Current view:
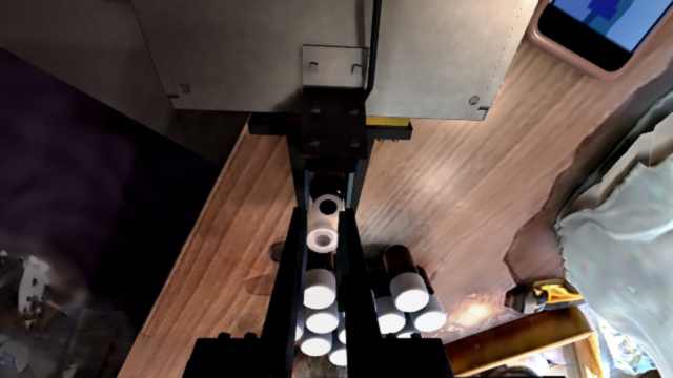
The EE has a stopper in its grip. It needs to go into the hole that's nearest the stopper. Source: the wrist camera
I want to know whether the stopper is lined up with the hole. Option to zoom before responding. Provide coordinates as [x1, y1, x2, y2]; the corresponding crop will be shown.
[280, 170, 390, 280]
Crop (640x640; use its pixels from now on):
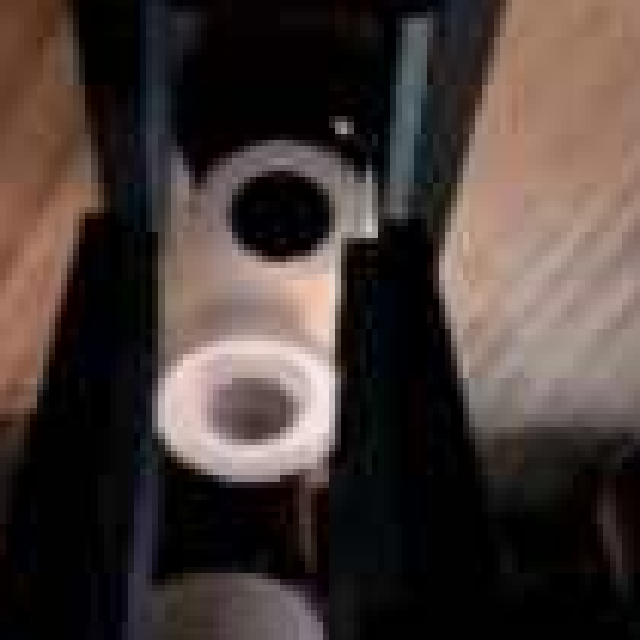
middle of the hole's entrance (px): (280, 216)
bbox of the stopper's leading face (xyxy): [198, 279, 305, 362]
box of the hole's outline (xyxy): [230, 172, 331, 258]
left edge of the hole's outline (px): (229, 217)
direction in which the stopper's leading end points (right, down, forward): [-0.03, -0.53, 0.85]
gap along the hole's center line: 22.3 mm
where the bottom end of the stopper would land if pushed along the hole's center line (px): (252, 197)
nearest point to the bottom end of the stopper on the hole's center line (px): (283, 341)
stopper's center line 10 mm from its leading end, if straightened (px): (251, 387)
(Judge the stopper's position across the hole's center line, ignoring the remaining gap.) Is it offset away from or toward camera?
Toward
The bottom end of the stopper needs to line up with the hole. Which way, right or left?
right
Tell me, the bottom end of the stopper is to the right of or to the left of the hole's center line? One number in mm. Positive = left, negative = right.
3.0
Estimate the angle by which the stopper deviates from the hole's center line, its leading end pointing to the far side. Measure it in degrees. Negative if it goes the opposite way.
-4
